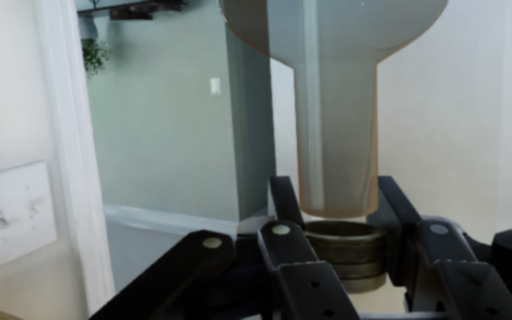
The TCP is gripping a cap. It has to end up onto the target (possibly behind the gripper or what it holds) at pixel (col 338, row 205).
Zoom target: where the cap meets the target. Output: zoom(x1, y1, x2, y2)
zoom(270, 160, 430, 320)
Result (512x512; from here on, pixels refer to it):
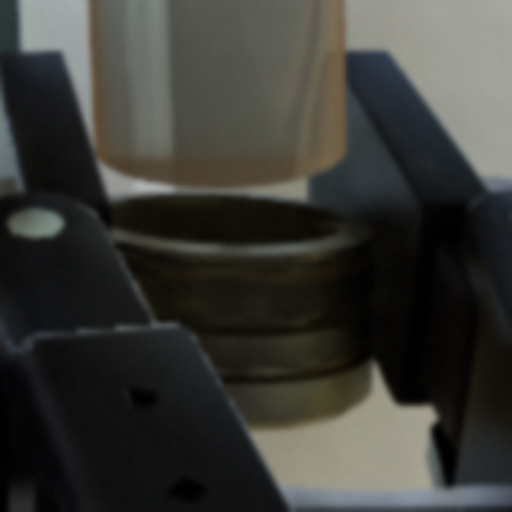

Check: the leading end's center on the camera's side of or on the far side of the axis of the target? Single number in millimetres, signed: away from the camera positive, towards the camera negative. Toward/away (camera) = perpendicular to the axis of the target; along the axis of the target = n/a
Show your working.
Leading end at (219, 217), target at (218, 146)
Gap along the axis ≈ 7.3 mm
Pushed straight on, it lands at (217, 148)
Its miss has a component of 2.2 px towards the camera
Scale that way ≈ 3.12 px/mm
Offset = 2.2 / 3.12 = 0.7 mm
Answer: -0.7

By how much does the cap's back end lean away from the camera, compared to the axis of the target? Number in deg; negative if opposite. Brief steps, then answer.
Leading end at (219, 217)
10 mm back along its center line: (217, 315)
If it were straight, that would be at (221, 309)
The difference has a component of 6.5 px towards the camera
At about 4.08 px/mm, that's 6.5 / 4.08 = 1.6 mm
Its back end leans asin(1.6 / 10) = 9° that way, so its leading end points away from the camera
Answer: -9

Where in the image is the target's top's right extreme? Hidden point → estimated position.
(347, 145)

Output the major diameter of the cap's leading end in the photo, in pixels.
310 px

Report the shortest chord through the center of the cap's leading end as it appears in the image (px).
62 px

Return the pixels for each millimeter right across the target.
10.1

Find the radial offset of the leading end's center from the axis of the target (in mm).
0.7 mm

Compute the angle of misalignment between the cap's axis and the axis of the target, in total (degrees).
10 degrees
